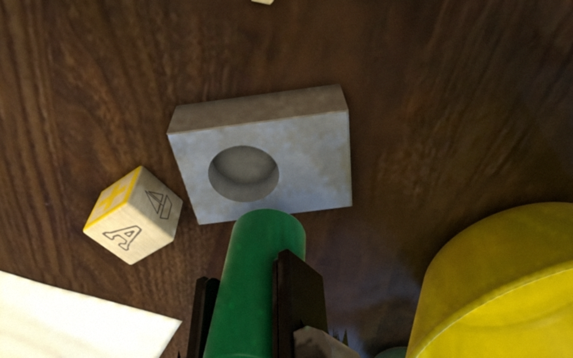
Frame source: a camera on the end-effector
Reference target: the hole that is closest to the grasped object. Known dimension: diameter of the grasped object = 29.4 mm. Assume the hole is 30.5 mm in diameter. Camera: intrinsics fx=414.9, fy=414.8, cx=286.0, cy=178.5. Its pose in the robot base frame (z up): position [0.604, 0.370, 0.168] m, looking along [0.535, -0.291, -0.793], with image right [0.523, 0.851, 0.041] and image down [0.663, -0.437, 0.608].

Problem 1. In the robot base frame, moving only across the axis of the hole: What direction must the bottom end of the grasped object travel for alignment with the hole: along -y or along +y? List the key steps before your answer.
Move right ≈ -11.1 mm, along [0.58, 0.82, 0.00]
Move farther from the camera ≈ -10.4 mm, along [0.82, -0.58, 0.00]
y: -11.1 × 0.82 + -10.4 × -0.58 = -3.1 mm
Answer: -y
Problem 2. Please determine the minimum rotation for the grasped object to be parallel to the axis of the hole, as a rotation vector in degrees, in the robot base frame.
[-6, 2, 0]
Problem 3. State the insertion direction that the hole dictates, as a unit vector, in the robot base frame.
[0.00, 0.00, -1.00]
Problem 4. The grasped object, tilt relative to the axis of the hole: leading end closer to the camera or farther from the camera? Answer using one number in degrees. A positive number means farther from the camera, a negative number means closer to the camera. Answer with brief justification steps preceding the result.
Leading end at (269, 234)
50 mm back along its center line: (253, 352)
If it were straight, that would be at (270, 351)
The difference has a component of 2.2 px farther from the camera
At about 1.77 px/mm, that's 2.2 / 1.77 = 1.2 mm
Its back end leans asin(1.2 / 50) = 1° that way, so its leading end points closer to the camera
Answer: -1
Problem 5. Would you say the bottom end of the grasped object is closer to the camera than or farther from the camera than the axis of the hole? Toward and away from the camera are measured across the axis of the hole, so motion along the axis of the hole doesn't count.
Farther
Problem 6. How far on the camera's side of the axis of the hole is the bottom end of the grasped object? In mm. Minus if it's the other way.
-10.4
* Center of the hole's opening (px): (243, 175)
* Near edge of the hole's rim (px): (243, 145)
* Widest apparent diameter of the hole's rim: 71 px
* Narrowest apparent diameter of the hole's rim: 56 px
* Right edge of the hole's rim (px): (279, 176)
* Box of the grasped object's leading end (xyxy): [232, 207, 305, 258]
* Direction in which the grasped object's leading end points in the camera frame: [0.06, -0.62, 0.78]
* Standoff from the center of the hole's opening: 24.9 mm
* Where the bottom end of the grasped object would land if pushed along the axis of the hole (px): (268, 194)
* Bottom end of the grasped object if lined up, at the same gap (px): (241, 214)
